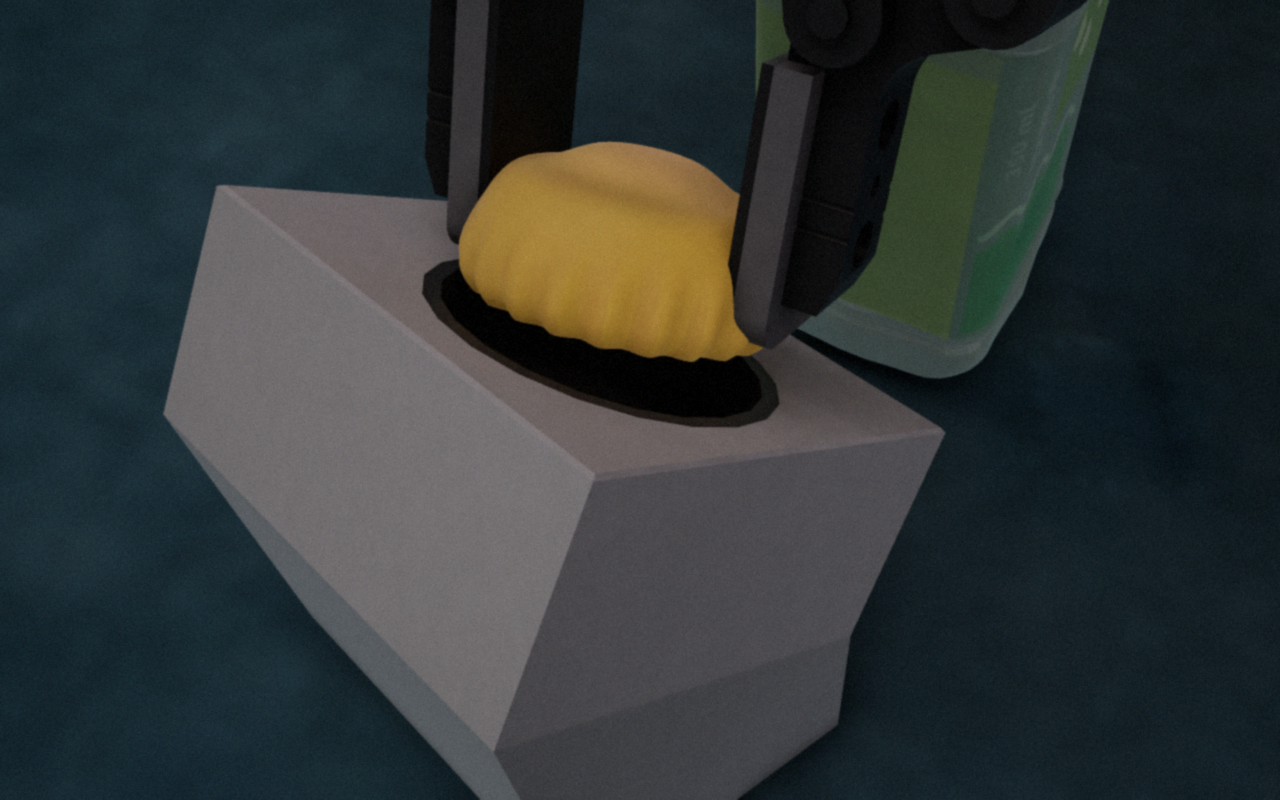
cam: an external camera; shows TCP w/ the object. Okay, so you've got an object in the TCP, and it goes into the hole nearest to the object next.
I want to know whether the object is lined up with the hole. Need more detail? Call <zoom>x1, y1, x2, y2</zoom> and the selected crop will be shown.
<zoom>220, 30, 780, 590</zoom>
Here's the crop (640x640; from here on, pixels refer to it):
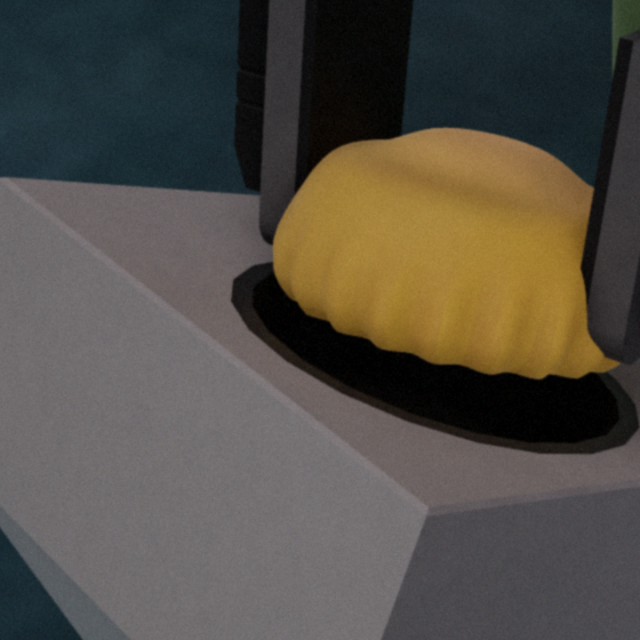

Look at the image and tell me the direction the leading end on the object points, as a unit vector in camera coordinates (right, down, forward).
[-0.21, 0.93, 0.31]

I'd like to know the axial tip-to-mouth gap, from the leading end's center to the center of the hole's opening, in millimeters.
4 mm

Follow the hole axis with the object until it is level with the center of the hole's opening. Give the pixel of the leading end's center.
(444, 345)

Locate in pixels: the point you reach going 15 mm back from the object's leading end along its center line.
(479, 203)

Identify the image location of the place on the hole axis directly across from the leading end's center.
(448, 323)

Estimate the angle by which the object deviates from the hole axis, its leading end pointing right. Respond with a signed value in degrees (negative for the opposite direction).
7

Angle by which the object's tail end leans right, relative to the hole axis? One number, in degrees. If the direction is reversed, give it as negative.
-7

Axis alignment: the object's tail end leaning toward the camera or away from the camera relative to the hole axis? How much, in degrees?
Away, 3°

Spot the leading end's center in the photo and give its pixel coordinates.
(453, 320)

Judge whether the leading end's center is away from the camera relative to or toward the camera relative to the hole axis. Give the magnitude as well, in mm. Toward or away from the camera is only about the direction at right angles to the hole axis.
Away, 2 mm

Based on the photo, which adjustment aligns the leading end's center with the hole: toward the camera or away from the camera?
Toward

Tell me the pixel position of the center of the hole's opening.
(438, 349)
